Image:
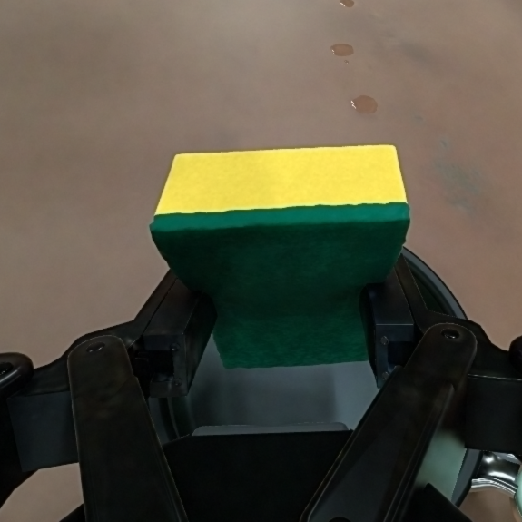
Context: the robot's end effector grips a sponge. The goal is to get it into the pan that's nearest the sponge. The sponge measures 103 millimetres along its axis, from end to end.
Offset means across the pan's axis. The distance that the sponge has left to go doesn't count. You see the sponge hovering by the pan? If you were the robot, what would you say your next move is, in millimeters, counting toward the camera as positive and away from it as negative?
-10.1 mm

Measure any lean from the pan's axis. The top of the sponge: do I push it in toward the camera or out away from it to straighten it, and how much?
Out away from the camera, 6 degrees

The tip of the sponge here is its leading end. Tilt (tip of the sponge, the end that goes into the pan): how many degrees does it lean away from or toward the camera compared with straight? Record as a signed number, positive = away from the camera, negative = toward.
6°
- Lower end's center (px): (293, 335)
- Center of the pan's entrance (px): (327, 347)
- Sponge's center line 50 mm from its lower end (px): (284, 277)
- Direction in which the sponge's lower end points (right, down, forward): [0.02, 0.68, 0.73]
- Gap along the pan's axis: 18.7 mm
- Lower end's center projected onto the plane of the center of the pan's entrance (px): (288, 352)
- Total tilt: 12 degrees
